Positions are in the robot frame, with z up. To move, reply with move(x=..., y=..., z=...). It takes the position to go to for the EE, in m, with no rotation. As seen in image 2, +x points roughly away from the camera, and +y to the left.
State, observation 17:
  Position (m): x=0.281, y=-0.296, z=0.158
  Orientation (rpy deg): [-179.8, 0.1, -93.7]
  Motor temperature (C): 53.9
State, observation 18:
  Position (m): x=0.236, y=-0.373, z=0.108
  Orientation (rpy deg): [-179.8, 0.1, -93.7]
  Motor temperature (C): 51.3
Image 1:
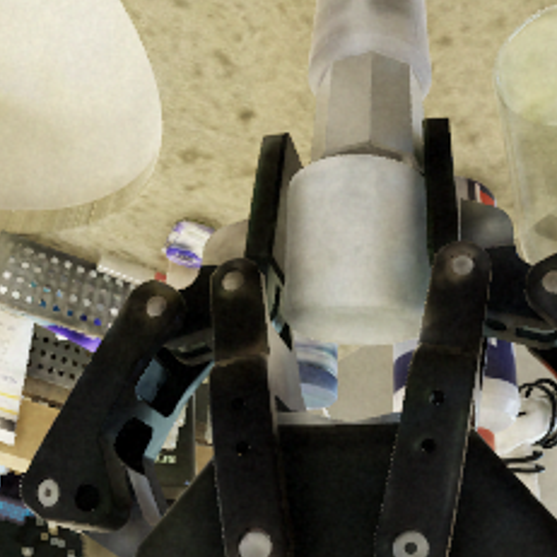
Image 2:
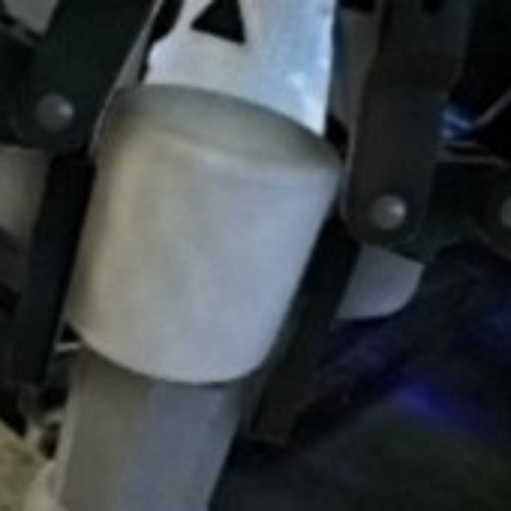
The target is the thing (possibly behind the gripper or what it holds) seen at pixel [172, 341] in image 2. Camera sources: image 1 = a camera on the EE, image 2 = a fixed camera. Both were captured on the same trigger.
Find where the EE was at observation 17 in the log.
x=0.281, y=-0.296, z=0.158
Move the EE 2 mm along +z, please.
move(x=0.236, y=-0.373, z=0.110)
